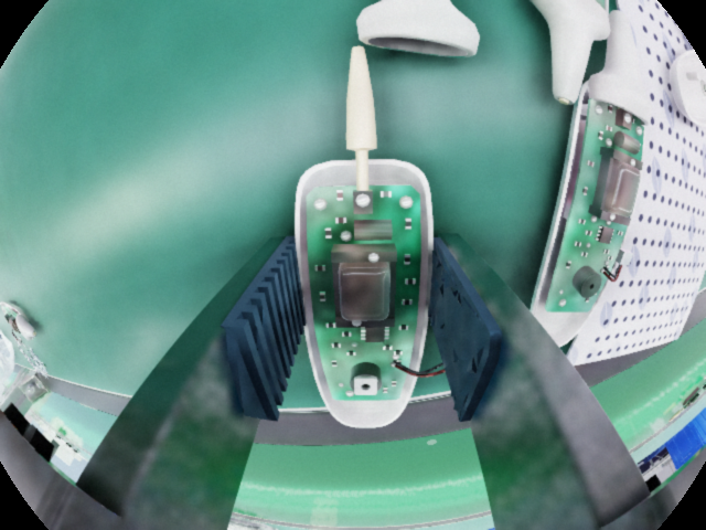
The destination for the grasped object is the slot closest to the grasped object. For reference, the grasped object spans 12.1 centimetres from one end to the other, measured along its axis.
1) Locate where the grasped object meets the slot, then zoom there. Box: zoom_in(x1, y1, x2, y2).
zoom_in(250, 0, 580, 330)
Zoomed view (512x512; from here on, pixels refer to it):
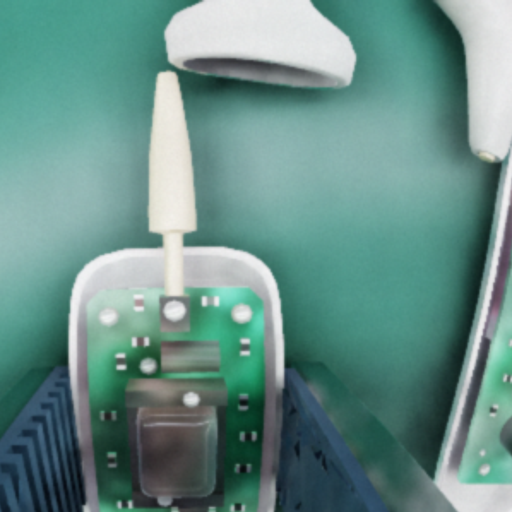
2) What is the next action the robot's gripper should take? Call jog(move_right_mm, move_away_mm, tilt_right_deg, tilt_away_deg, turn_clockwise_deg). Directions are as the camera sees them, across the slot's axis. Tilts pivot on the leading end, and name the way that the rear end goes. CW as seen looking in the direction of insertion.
jog(13.3, -2.5, -5, 5, 0)
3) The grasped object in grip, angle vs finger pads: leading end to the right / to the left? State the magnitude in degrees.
Right, 0.3°
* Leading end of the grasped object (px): (167, 74)
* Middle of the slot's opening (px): (261, 71)
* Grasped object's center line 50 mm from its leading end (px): (176, 397)
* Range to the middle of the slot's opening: 6.7 cm
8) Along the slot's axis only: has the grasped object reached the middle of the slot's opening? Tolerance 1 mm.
Yes
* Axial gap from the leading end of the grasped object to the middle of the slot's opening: 1 mm
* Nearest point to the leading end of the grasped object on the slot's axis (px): (261, 77)
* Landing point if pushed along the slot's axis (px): (167, 69)
